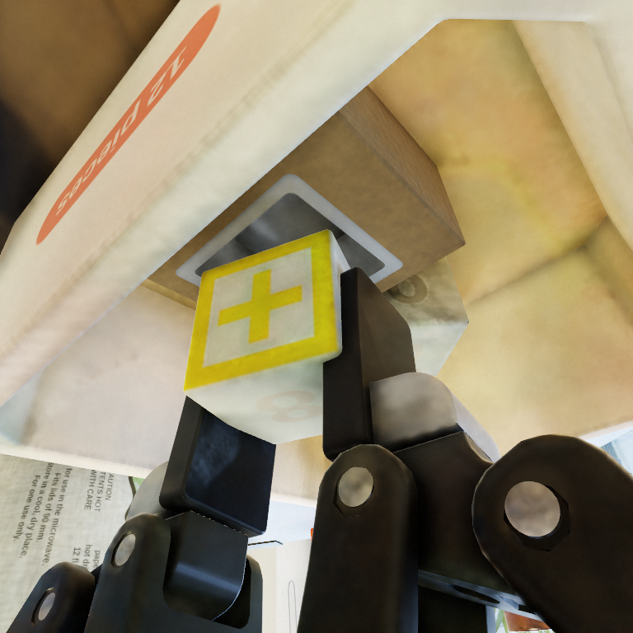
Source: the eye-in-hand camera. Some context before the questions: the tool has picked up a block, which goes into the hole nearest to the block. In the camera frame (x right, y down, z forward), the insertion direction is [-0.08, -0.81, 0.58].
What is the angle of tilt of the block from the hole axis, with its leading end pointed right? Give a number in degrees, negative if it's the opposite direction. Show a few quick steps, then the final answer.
Leading end at (292, 291)
20 mm back along its center line: (294, 368)
If it were straight, that would be at (297, 369)
The difference has a component of 3.3 px left
At about 5.01 px/mm, that's 3.3 / 5.01 = 0.7 mm
Its back end leans asin(0.7 / 20) = 2° that way, so its leading end points right
Answer: 2

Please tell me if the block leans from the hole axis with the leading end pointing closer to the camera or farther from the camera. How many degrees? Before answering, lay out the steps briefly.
Leading end at (292, 291)
20 mm back along its center line: (294, 368)
If it were straight, that would be at (297, 369)
The difference has a component of 1.4 px closer to the camera
At about 2.43 px/mm, that's 1.4 / 2.43 = 0.6 mm
Its back end leans asin(0.6 / 20) = 2° that way, so its leading end points farther from the camera
Answer: 2° farther

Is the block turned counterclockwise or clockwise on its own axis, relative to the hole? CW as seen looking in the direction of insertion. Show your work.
Across its leading end, its midline runs from (234, 309) to (354, 272)
Matched to the hole, that would run from (249, 319) to (342, 258)
So it's rolled about 21° clockwise
Answer: Clockwise

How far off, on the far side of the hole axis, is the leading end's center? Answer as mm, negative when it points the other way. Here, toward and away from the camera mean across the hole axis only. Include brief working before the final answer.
Leading end at (292, 291), hole at (291, 269)
Gap along the axis ≈ 2.3 mm
Pushed straight in, it lands at (291, 283)
Its miss has a component of 14.6 px farther from the camera
Scale that way ≈ 2.91 px/mm
Offset = 14.6 / 2.91 = 5.0 mm
Answer: 5.0
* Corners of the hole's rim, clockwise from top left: (191, 272), (290, 189), (387, 266), (292, 324)
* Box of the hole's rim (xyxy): [191, 189, 387, 324]
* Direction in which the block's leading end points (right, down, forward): [-0.05, -0.80, 0.60]
